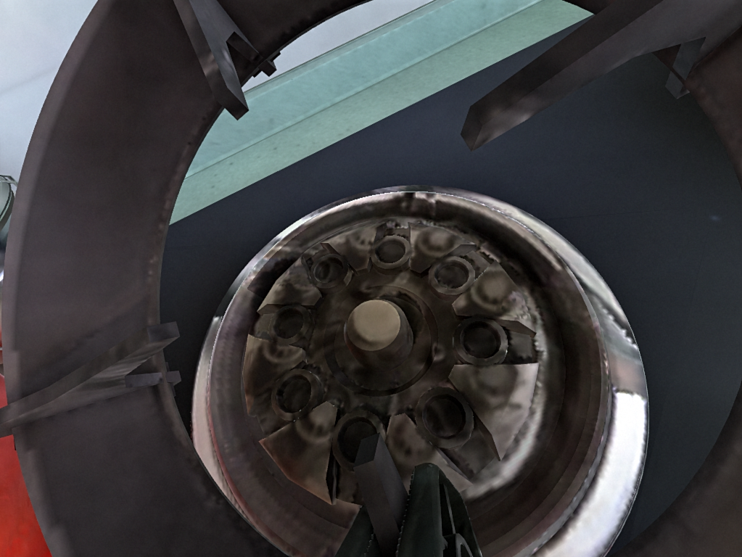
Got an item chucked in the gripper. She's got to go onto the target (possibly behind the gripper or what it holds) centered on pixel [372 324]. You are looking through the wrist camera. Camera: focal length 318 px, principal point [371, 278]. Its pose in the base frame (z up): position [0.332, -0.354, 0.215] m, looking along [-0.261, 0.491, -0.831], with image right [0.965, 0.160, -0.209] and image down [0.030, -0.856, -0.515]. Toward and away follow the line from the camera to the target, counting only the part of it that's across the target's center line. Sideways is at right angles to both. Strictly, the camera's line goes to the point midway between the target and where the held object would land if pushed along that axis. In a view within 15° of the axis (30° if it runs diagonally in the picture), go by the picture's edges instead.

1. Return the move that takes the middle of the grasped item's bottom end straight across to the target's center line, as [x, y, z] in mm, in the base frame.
[-4.5, -4.3, 0.0]
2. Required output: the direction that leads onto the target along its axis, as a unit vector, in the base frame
[0.00, 0.00, -1.00]
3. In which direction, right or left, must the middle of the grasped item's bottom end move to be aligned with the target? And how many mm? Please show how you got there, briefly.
Lower end at [364, 271], target at [372, 324]
Gap along the axis ≈ 40.5 mm
Pushed straight on, it lands at [383, 316]
Its miss has a component of 12.7 px right
Scale that way ≈ 2.1 px/mm
Offset = 12.7 / 2.1 = 6.0 mm
So: Left, 6.0 mm
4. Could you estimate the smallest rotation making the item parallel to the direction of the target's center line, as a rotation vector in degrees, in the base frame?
[-25, 8, 0]
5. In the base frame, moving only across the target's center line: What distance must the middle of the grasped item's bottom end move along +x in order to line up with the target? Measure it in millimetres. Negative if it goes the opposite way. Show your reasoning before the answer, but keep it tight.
Move right ≈ -6.1 mm, along [0.85, 0.53, 0.00]
Move to the far side ≈ -1.3 mm, along [-0.53, 0.85, 0.00]
x: -6.1 × 0.85 + -1.3 × -0.53 = -4.5 mm
So: -4.5
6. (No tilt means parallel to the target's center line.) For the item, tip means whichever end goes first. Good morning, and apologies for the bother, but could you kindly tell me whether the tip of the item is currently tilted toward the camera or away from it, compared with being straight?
Away
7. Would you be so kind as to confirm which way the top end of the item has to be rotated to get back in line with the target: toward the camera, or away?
Away
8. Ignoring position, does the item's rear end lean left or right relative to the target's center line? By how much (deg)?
Left, 20 deg
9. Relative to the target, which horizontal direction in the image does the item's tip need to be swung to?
Left
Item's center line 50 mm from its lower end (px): [275, 245]
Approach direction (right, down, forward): [0.21, 0.52, 0.83]
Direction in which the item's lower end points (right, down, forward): [0.38, 0.10, 0.92]
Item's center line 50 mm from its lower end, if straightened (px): [317, 161]
